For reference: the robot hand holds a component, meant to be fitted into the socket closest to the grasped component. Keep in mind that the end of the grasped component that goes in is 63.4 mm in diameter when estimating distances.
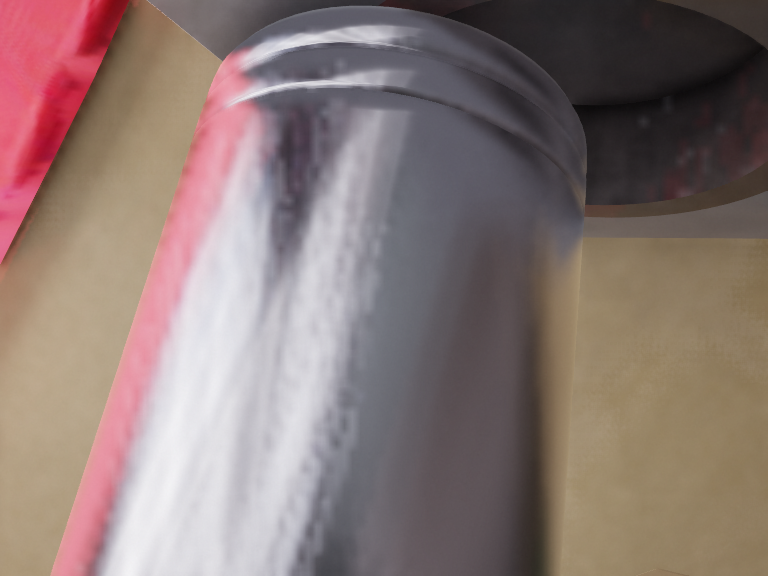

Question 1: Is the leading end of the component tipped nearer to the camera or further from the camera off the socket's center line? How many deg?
Further, 8 degrees
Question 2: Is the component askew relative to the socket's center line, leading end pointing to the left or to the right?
Left
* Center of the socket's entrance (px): (568, 127)
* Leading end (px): (397, 138)
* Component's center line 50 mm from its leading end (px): (342, 426)
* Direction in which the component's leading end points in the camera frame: [0.17, -0.92, 0.35]
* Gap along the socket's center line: 7.4 mm
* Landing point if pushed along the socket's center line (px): (405, 99)
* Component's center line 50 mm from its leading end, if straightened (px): (332, 428)
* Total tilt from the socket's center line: 8 degrees
